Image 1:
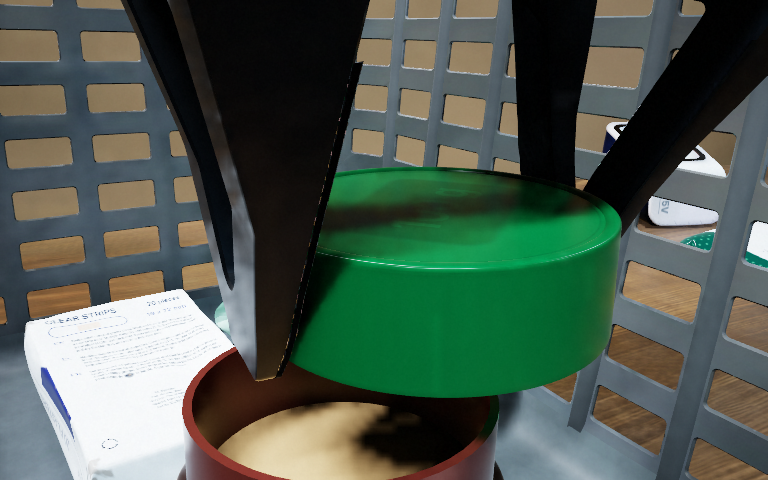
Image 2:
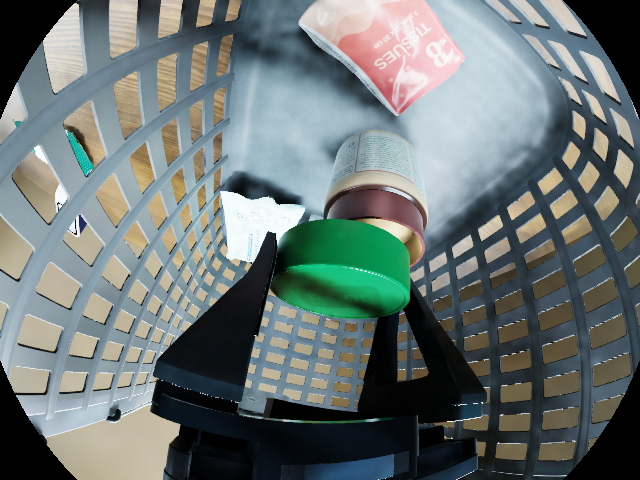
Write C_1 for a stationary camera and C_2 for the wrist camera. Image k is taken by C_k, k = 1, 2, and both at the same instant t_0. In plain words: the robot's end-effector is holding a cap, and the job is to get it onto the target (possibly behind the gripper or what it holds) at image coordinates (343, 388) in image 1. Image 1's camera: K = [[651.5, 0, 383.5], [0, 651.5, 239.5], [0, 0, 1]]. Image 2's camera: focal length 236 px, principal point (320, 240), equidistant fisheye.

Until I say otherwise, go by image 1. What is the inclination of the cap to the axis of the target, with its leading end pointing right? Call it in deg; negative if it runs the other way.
1
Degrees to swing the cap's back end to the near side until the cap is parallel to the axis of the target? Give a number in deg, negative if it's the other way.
-1
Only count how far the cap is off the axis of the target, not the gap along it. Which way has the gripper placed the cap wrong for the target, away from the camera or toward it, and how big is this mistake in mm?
Away from the camera, 8 mm.
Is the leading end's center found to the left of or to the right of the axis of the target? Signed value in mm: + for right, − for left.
16
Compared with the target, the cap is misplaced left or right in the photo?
Right
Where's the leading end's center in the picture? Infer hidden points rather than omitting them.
(430, 304)
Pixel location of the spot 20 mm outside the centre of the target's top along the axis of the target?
(344, 291)
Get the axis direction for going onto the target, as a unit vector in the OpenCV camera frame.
[-0.03, 0.96, 0.29]
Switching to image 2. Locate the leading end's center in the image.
(342, 261)
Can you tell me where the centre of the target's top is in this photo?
(373, 250)
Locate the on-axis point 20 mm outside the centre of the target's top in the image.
(370, 282)
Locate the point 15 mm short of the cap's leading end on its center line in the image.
(339, 288)
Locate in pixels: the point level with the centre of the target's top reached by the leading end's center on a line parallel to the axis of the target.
(346, 237)
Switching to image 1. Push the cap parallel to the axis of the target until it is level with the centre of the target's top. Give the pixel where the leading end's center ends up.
(427, 371)
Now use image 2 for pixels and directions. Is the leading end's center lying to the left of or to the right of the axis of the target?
Left
